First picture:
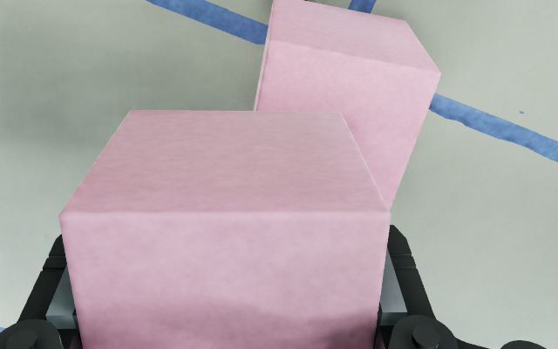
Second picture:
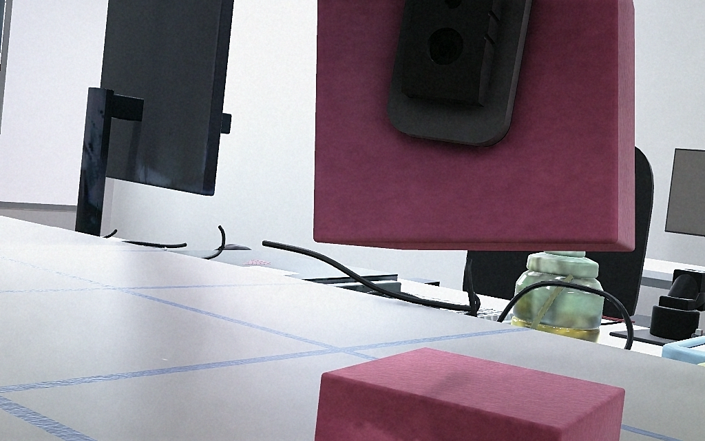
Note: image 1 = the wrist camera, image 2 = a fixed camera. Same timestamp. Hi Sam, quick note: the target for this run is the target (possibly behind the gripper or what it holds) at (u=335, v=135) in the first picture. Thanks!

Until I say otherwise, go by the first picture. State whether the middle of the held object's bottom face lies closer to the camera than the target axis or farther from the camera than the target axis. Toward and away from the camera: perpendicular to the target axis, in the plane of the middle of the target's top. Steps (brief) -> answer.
The first picture: leading end at (237, 200), target at (335, 135)
The second picture: leading end at (488, 247), target at (480, 380)
Let g be the gap along the axis, d the offset away from the first picture's camera, and s the offset to the right in the first picture
s ≈ -31.8 mm
In the first picture it looks 14.4 mm out along the axis: 0.48 g + 0.86 d + 0.16 s = 14.4
In the second picture it looks 28.0 mm out along the axis: 0.98 g - 0.03 d + 0.2 s = 28.0
Solving: g = 35.2 mm, d = 3.0 mm
=> farther

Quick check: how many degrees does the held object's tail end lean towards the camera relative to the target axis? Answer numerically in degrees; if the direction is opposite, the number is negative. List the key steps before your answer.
Leading end at (237, 200)
50 mm back along its center line: (231, 312)
If it were straight, that would be at (218, 333)
The difference has a component of 19.2 px closer to the camera
At about 3.22 px/mm, that's 19.2 / 3.22 = 6.0 mm
Its tail end leans asin(6.0 / 50) = 7° that way, so its leading end points farther from the camera
=> 7

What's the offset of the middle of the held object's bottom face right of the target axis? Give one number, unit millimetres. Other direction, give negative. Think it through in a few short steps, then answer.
Leading end at (237, 200), target at (335, 135)
Gap along the axis ≈ 35.1 mm
Pushed straight on, it lands at (246, 144)
Its miss has a component of 89.1 px left
Scale that way ≈ 2.81 px/mm
Offset = 89.1 / 2.81 = 31.7 mm
=> -31.7

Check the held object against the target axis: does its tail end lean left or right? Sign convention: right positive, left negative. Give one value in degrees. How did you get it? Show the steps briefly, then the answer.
Leading end at (237, 200)
50 mm back along its center line: (231, 312)
If it were straight, that would be at (218, 333)
The difference has a component of 15.2 px right
At about 4.62 px/mm, that's 15.2 / 4.62 = 3.3 mm
Its tail end leans asin(3.3 / 50) = 4° that way, so its leading end points left
=> 4

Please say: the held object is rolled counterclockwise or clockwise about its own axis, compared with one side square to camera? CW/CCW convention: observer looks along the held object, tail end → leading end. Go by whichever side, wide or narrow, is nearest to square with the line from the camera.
counterclockwise

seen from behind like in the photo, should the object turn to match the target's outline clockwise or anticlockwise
clockwise

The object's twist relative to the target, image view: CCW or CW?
CCW

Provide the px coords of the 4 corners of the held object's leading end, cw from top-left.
(128, 109), (341, 110), (328, 277), (147, 279)

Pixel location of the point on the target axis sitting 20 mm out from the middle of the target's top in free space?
(339, 165)

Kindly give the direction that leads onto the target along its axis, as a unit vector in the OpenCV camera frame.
[0.02, -0.53, 0.84]

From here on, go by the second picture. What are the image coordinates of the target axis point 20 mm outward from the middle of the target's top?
(489, 301)

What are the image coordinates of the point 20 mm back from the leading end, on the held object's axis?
(488, 154)

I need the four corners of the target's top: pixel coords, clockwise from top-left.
(318, 372), (423, 345), (627, 388), (562, 429)

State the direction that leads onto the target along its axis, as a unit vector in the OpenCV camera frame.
[-0.11, 0.99, 0.05]

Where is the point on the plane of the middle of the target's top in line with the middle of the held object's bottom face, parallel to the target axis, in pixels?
(469, 409)
